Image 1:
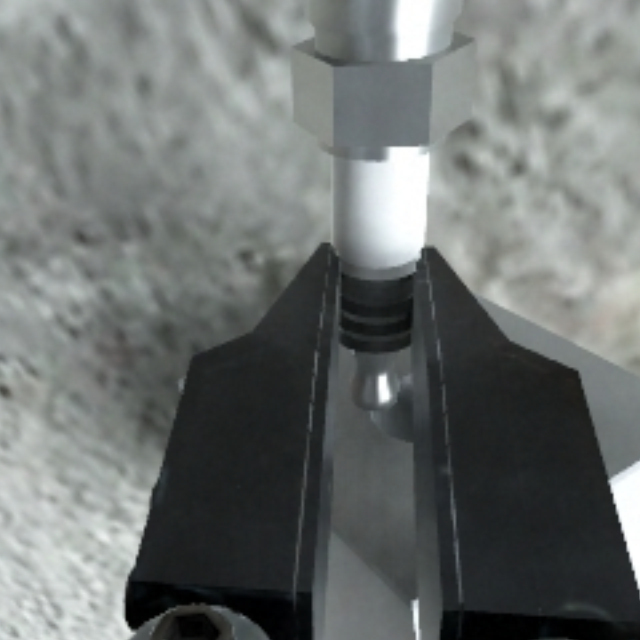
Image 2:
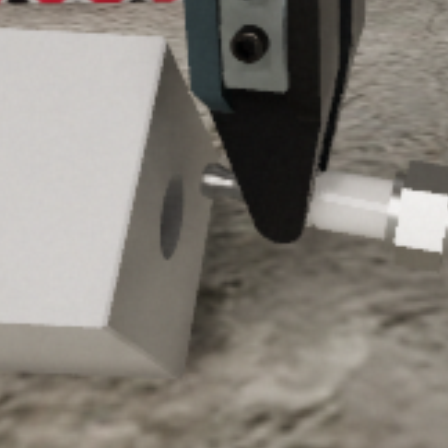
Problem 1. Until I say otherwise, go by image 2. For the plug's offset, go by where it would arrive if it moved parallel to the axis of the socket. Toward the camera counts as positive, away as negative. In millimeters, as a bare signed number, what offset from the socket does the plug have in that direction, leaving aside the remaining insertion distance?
-3
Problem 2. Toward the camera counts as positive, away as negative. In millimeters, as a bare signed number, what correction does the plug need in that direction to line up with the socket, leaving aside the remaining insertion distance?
3
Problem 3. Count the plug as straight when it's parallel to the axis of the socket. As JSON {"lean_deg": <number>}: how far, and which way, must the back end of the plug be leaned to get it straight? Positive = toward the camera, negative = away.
{"lean_deg": -4}
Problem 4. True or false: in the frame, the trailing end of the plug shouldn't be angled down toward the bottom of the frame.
True
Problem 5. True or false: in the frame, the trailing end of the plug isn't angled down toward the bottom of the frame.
False
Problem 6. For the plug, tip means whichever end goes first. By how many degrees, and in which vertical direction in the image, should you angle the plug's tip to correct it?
6° down
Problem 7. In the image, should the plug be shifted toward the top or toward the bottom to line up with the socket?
Toward the bottom
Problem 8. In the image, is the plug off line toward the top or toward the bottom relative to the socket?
Toward the top
